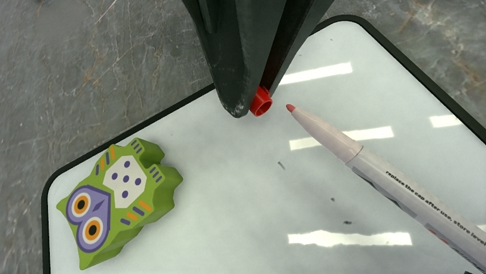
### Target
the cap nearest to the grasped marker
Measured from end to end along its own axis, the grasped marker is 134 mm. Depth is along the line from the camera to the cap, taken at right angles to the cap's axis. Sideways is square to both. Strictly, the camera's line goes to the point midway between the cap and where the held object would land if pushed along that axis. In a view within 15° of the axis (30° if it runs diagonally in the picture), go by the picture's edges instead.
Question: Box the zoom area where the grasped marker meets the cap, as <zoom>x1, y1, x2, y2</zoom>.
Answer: <zoom>230, 40, 350, 160</zoom>
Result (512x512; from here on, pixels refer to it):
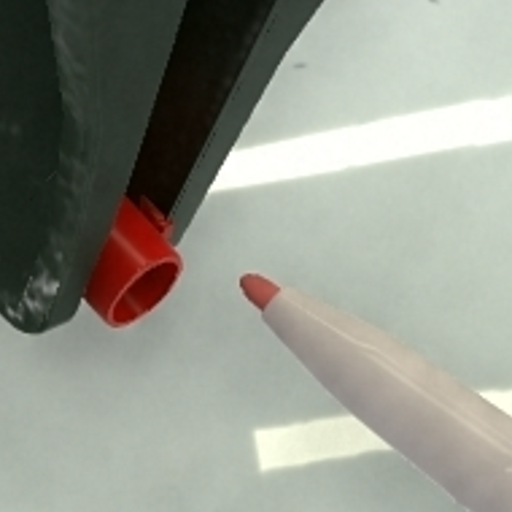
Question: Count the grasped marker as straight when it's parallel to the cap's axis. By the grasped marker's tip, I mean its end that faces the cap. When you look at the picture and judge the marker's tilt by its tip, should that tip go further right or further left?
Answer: The tip should go further right.
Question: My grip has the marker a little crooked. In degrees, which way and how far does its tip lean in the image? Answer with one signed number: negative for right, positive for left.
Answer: 9°
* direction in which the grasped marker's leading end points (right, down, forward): [-0.71, -0.64, 0.30]
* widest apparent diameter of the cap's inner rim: 84 px
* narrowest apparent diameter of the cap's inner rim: 31 px
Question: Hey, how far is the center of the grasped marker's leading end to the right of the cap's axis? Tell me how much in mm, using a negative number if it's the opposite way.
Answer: 8
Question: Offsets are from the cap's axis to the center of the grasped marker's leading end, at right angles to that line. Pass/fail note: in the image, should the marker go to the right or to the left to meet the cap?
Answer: To the left
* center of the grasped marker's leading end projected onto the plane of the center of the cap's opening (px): [208, 242]
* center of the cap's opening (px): [145, 293]
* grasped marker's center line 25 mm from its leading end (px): [450, 434]
